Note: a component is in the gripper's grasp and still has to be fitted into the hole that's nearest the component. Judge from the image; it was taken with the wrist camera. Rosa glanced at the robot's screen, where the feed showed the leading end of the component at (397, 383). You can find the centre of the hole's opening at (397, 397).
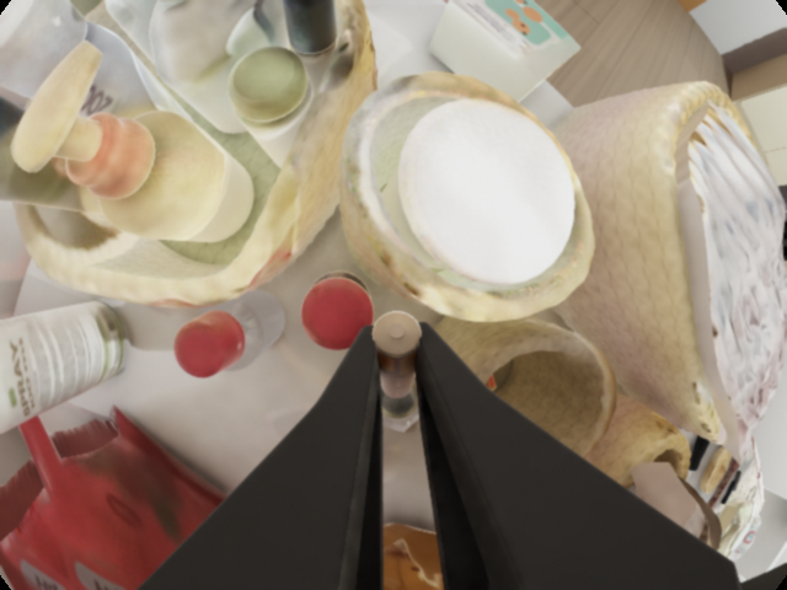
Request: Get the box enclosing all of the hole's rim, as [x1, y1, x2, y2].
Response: [379, 380, 415, 414]
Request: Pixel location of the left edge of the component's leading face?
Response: (381, 383)
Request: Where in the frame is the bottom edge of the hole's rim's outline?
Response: (397, 414)
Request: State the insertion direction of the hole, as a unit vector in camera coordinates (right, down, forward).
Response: [0.01, 0.53, 0.85]
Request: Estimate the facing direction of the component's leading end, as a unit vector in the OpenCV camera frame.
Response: [0.01, 0.49, 0.87]
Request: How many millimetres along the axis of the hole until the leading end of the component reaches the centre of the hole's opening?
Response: Unclear when looking along the axis: about 27 to 42 mm. A look from the side would settle it.
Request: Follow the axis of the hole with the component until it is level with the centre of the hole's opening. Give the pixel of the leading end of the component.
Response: (397, 404)
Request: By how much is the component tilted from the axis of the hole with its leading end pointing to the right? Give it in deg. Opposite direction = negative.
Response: -0.1
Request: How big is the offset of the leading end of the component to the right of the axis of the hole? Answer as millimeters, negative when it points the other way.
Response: -0.2
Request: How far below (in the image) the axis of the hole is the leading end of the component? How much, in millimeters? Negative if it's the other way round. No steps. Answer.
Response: +3.2
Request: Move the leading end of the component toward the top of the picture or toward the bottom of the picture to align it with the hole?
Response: Up
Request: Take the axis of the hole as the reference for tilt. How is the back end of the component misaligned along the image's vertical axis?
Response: Tilted down
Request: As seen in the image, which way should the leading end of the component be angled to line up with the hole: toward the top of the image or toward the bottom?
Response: bottom
